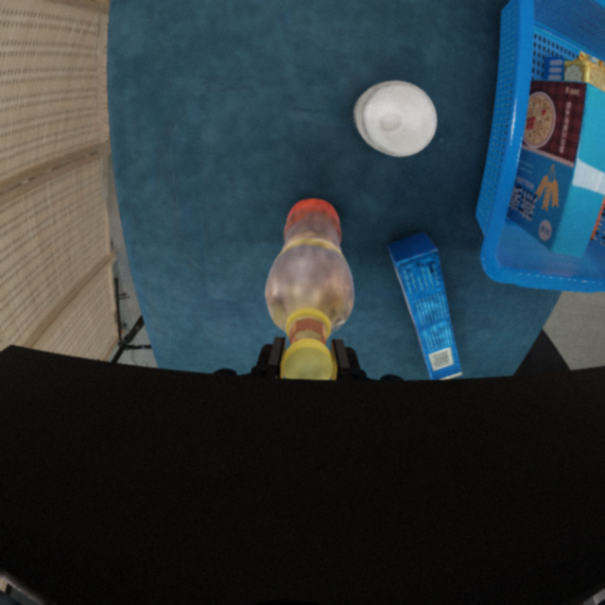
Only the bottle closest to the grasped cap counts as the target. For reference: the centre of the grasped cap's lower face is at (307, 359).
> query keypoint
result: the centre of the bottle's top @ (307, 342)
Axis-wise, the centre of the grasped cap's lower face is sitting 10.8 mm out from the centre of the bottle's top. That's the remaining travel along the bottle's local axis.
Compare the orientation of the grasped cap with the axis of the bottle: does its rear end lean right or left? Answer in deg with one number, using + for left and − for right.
-2

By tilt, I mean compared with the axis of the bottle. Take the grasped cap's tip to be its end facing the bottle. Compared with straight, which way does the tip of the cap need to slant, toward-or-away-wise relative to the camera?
Toward the camera

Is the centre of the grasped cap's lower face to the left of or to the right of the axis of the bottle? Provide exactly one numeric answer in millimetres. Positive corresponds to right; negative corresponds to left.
0.6

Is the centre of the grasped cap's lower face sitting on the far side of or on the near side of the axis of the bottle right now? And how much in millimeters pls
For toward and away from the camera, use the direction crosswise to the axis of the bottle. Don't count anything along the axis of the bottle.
far side, 4.9 mm

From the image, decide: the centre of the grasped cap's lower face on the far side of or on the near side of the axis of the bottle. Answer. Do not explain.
far side

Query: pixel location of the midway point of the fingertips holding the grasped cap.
(308, 356)

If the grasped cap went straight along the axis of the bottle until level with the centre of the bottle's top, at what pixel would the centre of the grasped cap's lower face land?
(308, 347)

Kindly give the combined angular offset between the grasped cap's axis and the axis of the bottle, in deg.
20°
